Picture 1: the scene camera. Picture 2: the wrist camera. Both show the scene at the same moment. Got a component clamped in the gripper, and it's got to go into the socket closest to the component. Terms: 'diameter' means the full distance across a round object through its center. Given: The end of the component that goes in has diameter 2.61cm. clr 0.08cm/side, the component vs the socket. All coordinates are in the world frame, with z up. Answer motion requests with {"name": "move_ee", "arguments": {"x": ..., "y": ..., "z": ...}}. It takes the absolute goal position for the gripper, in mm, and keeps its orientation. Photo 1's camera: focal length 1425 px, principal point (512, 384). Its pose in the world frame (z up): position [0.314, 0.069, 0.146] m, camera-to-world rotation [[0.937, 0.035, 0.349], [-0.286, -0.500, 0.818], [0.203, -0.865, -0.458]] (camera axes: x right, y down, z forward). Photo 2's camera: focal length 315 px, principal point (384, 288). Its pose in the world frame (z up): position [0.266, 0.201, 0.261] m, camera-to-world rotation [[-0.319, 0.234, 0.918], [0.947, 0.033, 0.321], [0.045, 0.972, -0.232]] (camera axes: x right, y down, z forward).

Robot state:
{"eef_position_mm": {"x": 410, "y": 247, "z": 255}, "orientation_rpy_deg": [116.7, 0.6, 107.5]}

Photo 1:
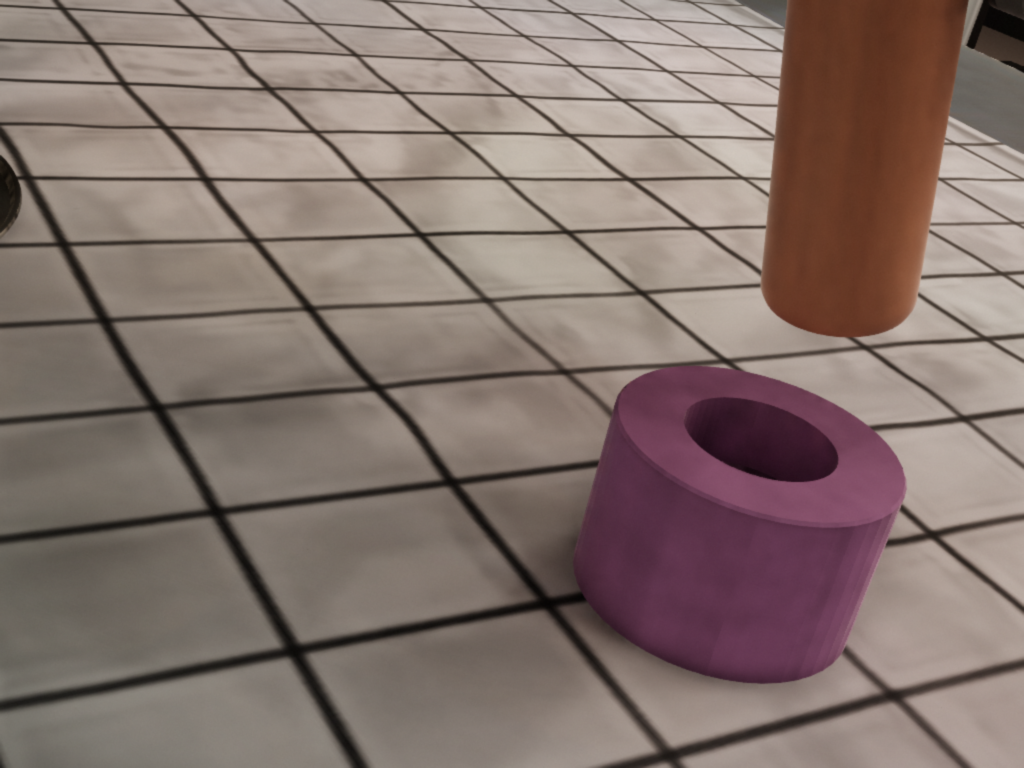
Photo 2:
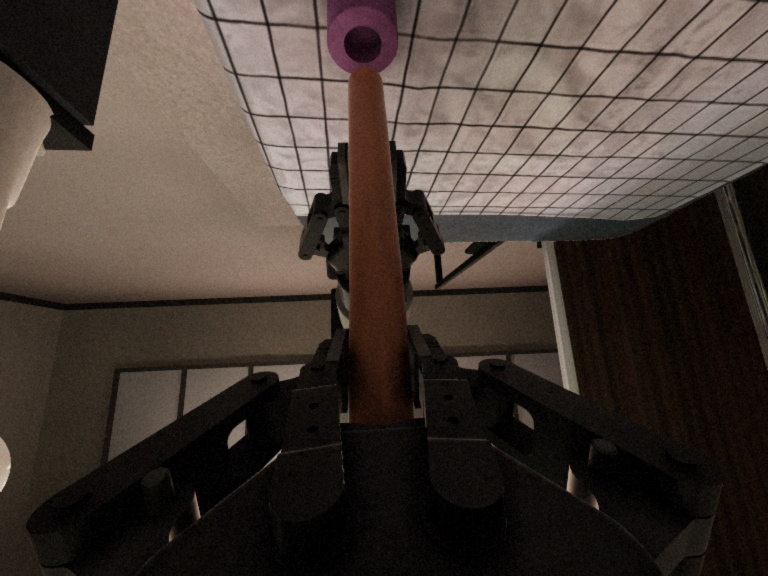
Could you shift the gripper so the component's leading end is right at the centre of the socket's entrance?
{"name": "move_ee", "arguments": {"x": 402, "y": 244, "z": 229}}
